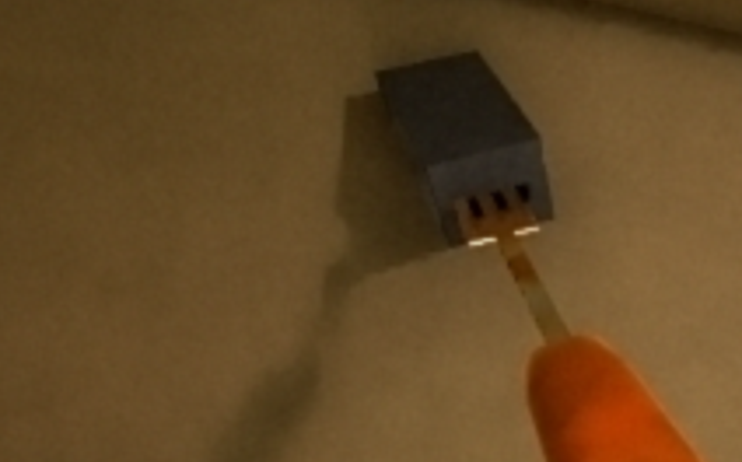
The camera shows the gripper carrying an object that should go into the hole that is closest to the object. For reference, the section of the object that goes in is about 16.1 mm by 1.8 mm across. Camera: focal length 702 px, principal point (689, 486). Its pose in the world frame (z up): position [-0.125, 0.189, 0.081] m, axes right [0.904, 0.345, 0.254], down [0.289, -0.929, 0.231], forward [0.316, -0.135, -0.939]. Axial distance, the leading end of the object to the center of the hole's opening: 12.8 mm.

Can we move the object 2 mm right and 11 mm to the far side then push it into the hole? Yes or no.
No. Tilt the object's rear end 14 degrees to the far side, pivoting on its leading end. Then make that move, and slide it straight in.
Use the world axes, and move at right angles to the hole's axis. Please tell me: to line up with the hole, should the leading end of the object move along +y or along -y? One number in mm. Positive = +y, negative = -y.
-4
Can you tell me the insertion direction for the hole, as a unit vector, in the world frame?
[-0.46, 0.45, -0.76]
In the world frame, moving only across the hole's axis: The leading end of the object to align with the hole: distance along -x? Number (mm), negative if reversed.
-8
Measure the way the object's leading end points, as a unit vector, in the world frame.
[-0.30, 0.34, -0.89]
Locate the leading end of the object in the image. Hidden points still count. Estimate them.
(483, 194)
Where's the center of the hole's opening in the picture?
(494, 201)
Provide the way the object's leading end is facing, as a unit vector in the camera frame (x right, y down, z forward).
[-0.38, -0.60, 0.70]
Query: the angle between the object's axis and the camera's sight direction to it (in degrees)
19
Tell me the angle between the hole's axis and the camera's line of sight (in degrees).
33
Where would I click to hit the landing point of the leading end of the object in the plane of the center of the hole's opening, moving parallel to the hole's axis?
(467, 168)
